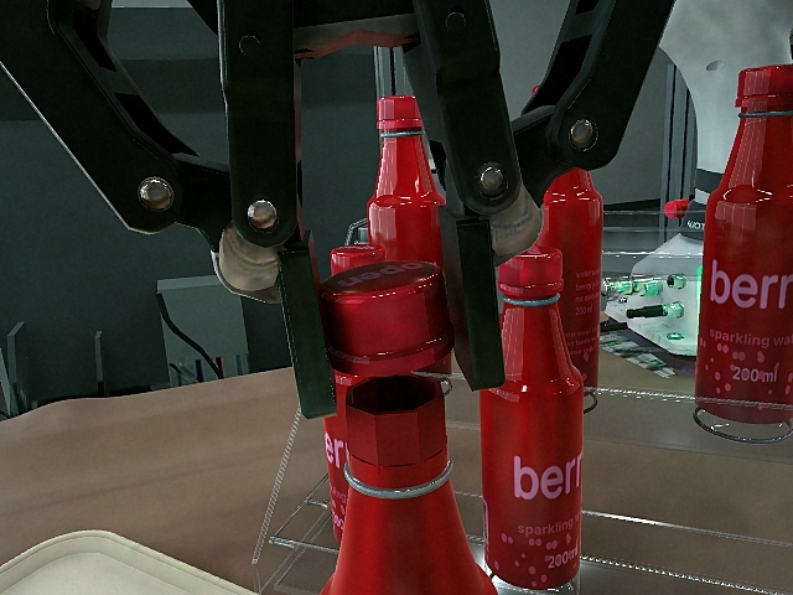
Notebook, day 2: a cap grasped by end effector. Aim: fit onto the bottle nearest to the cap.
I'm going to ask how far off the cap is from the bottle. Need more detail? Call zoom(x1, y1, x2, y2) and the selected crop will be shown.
zoom(250, 290, 490, 530)
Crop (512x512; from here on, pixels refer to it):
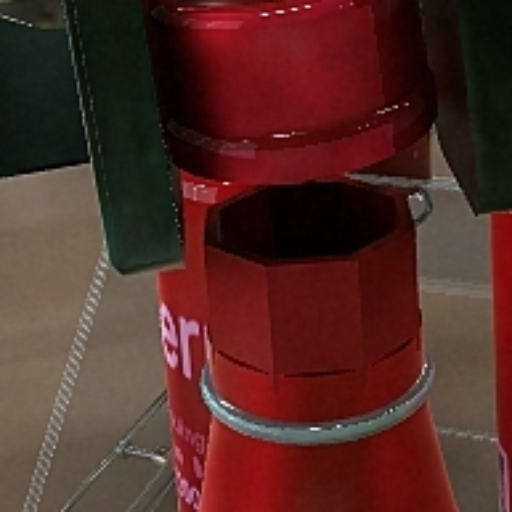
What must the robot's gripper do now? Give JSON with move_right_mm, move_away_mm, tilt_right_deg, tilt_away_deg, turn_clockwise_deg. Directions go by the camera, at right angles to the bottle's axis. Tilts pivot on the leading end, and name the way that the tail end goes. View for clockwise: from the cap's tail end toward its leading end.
{"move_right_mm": 0.1, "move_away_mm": 0.5, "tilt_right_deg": 5, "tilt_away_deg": 2, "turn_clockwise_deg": 0}
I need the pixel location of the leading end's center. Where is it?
(301,124)
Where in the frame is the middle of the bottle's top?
(308,218)
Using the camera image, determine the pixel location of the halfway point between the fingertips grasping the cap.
(310,196)
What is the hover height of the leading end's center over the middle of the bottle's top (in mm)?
11.0 mm
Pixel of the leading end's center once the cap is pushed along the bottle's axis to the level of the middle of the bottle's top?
(307,219)
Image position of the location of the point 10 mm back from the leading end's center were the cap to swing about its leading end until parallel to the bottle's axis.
(295,34)
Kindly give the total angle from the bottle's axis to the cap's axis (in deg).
5°
